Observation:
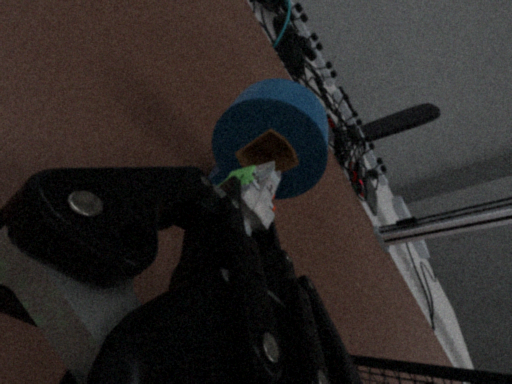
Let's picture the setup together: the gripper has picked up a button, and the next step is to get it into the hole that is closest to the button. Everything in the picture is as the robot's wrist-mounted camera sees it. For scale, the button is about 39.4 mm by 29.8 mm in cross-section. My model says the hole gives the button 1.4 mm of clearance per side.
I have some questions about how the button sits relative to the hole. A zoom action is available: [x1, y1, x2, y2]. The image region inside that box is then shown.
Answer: [210, 100, 330, 220]
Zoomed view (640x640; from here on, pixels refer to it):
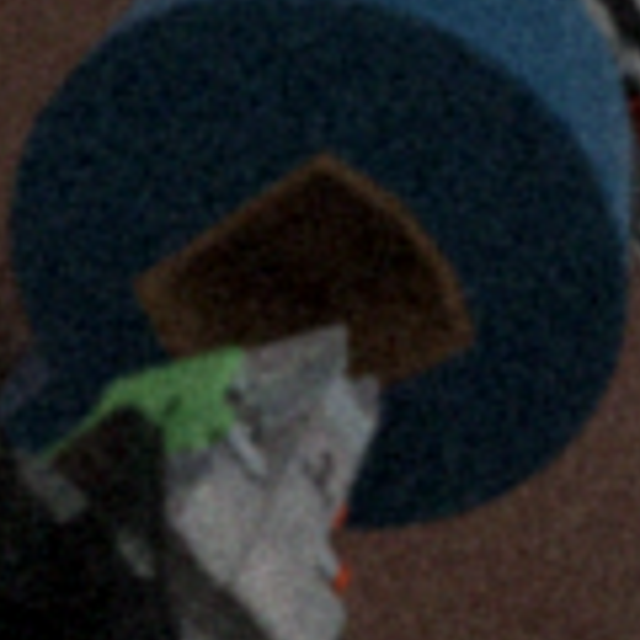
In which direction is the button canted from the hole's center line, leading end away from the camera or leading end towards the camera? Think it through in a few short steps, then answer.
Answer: If it were straight, the button would be seen about 40° from end-on
It's seen about 46° from end-on
Its tail end leans 46 - 40 = 6° away from the camera, so its leading end points towards the camera
Final answer: Towards
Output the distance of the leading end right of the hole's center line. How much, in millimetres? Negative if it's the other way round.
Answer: -0.8
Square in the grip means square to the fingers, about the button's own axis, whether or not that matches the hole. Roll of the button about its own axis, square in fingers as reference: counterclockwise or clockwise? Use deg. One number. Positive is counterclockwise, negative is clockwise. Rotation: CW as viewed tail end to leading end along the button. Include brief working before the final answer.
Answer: Across its leading end, its midline runs from [250, 348] to [286, 401]
Square in the fingers, that would run from [247, 350] to [290, 400]
So it's rolled about 7° clockwise
Final answer: -7
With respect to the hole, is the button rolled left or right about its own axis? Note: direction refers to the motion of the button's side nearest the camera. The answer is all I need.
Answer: Right
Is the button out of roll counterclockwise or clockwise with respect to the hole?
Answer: Clockwise
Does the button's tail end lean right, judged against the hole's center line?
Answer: No
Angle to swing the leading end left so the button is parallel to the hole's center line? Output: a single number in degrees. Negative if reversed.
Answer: 5
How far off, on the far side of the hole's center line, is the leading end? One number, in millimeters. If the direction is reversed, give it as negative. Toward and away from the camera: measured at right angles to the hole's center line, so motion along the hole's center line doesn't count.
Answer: 6.5
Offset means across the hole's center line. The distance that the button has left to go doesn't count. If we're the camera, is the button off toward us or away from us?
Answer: away from us
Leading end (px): [269, 375]
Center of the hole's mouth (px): [299, 311]
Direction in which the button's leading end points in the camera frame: [0.36, -0.70, 0.61]
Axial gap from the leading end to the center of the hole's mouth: 8.6 mm
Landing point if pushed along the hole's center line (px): [282, 341]
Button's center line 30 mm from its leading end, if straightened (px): [214, 515]
